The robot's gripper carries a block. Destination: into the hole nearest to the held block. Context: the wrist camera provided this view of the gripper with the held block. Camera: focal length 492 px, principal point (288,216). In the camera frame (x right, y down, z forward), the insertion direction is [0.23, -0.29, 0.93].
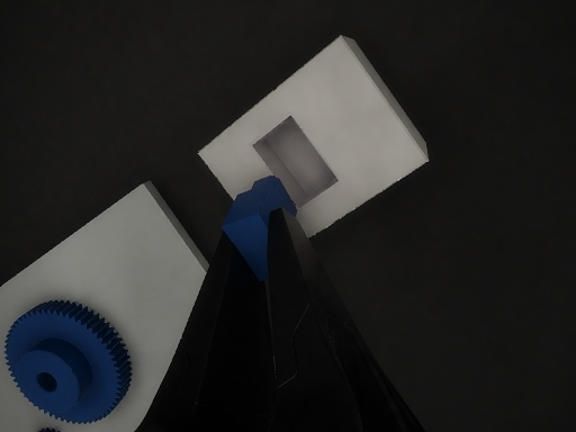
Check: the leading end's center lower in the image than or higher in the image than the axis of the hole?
Lower

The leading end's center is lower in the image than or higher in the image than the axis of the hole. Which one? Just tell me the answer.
Lower

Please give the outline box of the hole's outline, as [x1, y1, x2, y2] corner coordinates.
[251, 114, 339, 208]

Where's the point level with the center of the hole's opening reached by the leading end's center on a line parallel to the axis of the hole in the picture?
(281,195)

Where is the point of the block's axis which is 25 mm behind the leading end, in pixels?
(259,245)

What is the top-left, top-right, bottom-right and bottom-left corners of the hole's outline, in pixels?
(251,145), (290,114), (339,180), (298,208)

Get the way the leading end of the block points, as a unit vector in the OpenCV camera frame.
[0.18, -0.56, 0.81]

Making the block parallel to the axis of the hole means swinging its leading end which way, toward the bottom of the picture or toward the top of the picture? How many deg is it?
Down, 17.1 degrees

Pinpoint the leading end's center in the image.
(277,198)

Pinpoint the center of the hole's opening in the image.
(295,163)

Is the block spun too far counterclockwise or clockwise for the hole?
Clockwise

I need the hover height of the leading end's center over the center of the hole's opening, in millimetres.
4.1 mm

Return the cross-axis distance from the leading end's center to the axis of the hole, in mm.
11.9 mm
